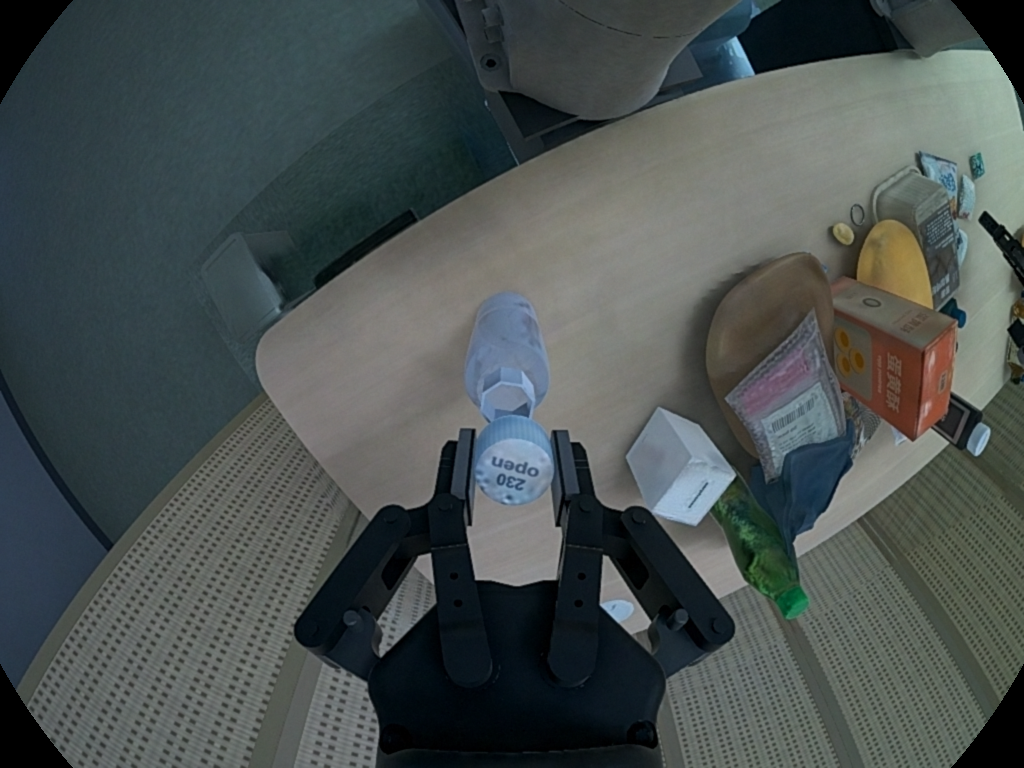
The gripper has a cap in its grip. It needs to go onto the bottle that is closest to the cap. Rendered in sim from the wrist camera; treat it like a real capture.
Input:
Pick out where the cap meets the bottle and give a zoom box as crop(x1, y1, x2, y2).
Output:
crop(420, 330, 590, 500)
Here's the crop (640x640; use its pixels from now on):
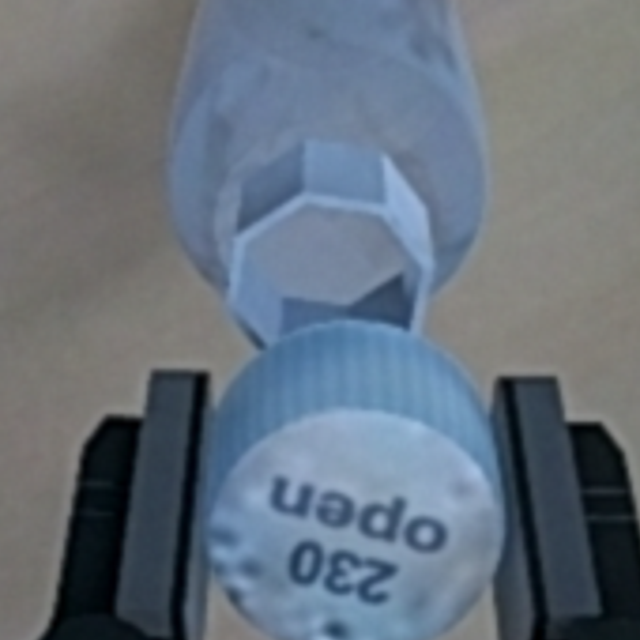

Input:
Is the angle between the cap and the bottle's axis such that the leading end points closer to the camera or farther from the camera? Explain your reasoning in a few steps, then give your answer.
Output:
Leading end at [350, 448]
20 mm back along its center line: [354, 531]
If it were straight, that would be at [353, 550]
The difference has a component of 17.9 px closer to the camera
At about 7.3 px/mm, that's 17.9 / 7.3 = 2.5 mm
Its tail end leans asin(2.5 / 20) = 7° that way, so its leading end points farther from the camera
Answer: farther

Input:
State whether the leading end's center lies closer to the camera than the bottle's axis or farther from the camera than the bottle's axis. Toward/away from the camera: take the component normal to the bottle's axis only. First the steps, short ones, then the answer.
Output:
Leading end at [350, 448], bottle at [328, 288]
Gap along the axis ≈ 26.8 mm
Pushed straight on, it lands at [347, 338]
Its miss has a component of 50.3 px farther from the camera
Scale that way ≈ 6.55 px/mm
Offset = 50.3 / 6.55 = 7.7 mm
Answer: farther
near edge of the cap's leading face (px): [348, 317]
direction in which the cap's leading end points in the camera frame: [-0.02, -0.30, 0.95]
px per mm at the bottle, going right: 7.5
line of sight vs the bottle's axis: 28 degrees
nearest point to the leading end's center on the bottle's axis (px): [329, 394]
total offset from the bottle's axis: 8.0 mm
